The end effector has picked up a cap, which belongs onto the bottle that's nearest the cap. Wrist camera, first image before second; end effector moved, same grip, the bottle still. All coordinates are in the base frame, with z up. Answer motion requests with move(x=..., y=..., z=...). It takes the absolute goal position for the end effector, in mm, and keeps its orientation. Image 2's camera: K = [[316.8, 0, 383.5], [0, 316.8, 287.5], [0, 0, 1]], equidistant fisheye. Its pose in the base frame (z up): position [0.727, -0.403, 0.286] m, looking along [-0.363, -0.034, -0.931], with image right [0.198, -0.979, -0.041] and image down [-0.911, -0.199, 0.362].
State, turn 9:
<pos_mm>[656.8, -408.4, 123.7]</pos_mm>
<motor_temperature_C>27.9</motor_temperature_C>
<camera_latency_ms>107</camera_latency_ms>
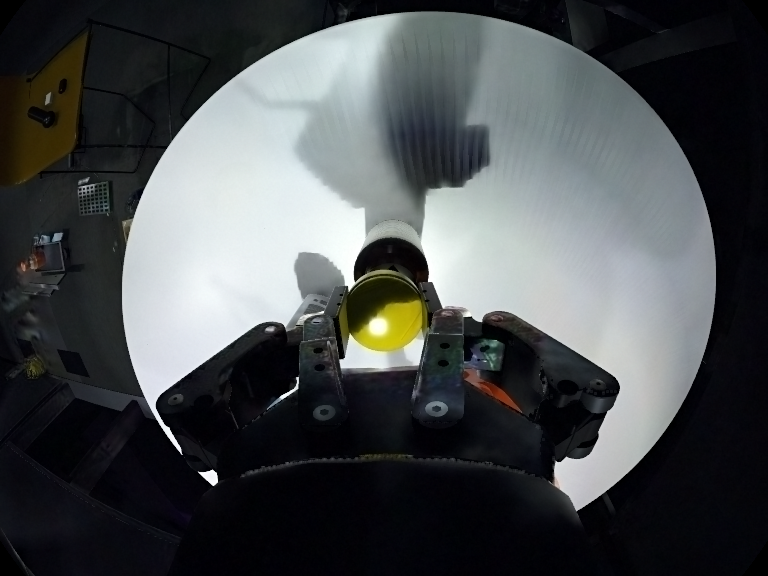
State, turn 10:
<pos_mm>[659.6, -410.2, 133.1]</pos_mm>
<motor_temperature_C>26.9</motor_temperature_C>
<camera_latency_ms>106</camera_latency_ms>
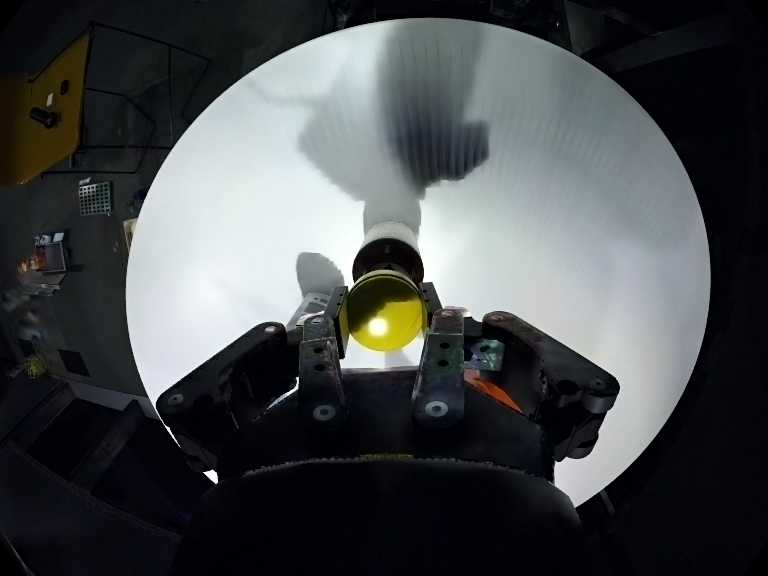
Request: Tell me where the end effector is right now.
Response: [659.6, -410.2, 133.1]

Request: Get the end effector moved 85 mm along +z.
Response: move(x=659.6, y=-410.2, z=218.1)

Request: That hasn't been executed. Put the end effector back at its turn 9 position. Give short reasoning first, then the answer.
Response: Now at [659.6, -410.2, 133.1]
Move by [-2.8, 1.8, -9.4]
x: 659.6 - 2.8 = 656.8
y: -410.2 + 1.8 = -408.4
z: 133.1 - 9.4 = 123.7
So: move(x=656.8, y=-408.4, z=123.7)
